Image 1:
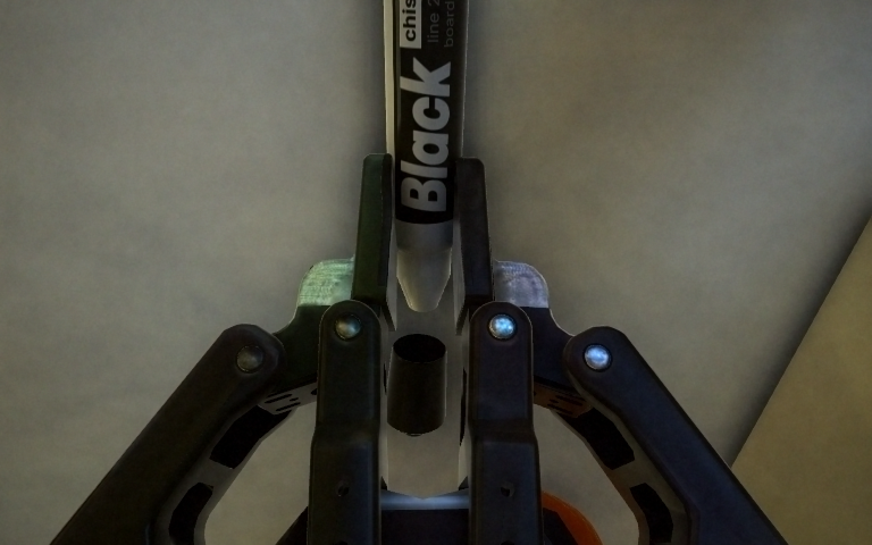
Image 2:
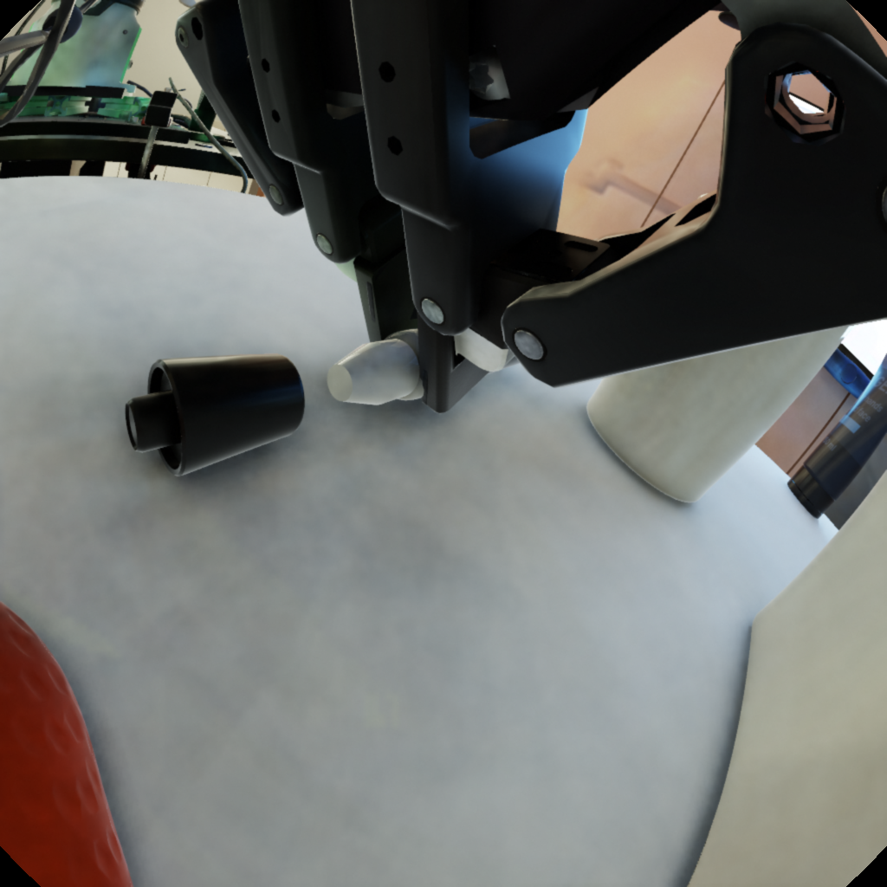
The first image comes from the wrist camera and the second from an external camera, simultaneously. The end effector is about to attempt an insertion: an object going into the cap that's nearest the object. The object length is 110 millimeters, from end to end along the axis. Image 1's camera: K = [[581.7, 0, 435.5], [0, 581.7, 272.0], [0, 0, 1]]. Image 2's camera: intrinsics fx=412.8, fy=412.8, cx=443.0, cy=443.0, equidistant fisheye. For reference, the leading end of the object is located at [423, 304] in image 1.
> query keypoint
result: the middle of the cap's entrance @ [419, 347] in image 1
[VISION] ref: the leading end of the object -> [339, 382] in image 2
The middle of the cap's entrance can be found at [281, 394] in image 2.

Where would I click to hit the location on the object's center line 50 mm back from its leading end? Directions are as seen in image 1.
[424, 120]
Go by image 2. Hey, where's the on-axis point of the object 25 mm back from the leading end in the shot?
[411, 364]
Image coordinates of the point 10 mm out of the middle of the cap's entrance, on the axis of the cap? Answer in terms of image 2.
[321, 387]
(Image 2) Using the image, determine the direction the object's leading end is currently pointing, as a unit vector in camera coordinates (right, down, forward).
[-0.55, 0.30, -0.78]
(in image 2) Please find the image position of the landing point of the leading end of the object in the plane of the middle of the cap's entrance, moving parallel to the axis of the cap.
[282, 393]
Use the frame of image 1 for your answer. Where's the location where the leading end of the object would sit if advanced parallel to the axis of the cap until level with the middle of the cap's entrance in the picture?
[419, 348]
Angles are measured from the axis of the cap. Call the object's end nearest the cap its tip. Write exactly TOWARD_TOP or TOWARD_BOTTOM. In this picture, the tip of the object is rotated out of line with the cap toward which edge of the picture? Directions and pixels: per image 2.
TOWARD_BOTTOM
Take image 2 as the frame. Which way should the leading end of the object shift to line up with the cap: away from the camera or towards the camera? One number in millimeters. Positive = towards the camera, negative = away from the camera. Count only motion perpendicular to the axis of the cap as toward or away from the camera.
-0.3
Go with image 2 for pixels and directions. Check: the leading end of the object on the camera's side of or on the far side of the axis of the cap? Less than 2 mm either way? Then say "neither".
neither
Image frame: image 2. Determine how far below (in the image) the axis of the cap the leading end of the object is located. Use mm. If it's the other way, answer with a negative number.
-0.3
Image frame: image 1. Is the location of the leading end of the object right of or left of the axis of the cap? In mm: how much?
Right, 0.1 mm
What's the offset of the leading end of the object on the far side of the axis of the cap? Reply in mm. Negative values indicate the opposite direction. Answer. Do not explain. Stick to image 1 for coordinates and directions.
-0.4
